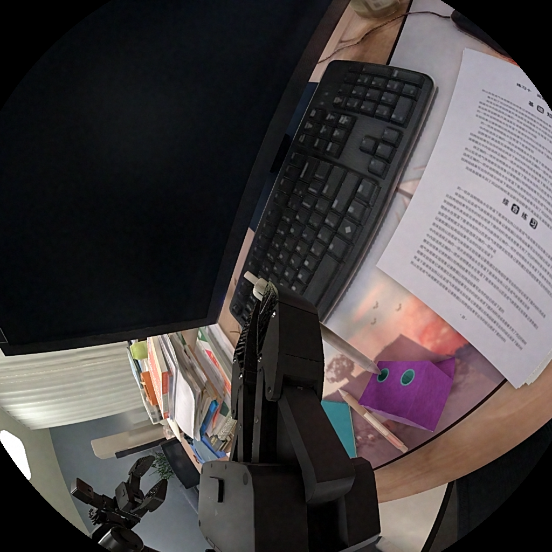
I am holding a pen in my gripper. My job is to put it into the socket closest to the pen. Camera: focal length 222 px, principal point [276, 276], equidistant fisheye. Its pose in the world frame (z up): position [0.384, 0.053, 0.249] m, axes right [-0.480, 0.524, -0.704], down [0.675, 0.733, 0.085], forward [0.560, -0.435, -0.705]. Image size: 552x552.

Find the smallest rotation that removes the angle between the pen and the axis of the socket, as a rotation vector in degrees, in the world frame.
[-4, 0, -1]
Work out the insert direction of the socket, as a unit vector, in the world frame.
[0.00, 0.85, -0.52]
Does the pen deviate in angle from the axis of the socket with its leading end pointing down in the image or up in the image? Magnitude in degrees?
2 degrees down
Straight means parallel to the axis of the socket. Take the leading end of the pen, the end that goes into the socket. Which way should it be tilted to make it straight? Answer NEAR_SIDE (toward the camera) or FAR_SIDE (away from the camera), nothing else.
FAR_SIDE
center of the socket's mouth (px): [382, 375]
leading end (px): [380, 373]
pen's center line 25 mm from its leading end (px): [361, 360]
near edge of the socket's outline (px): [386, 377]
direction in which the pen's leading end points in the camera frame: [0.80, 0.60, -0.07]
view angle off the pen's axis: 57 degrees
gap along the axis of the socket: 3 mm
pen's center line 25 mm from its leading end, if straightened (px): [361, 361]
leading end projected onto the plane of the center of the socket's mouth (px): [382, 375]
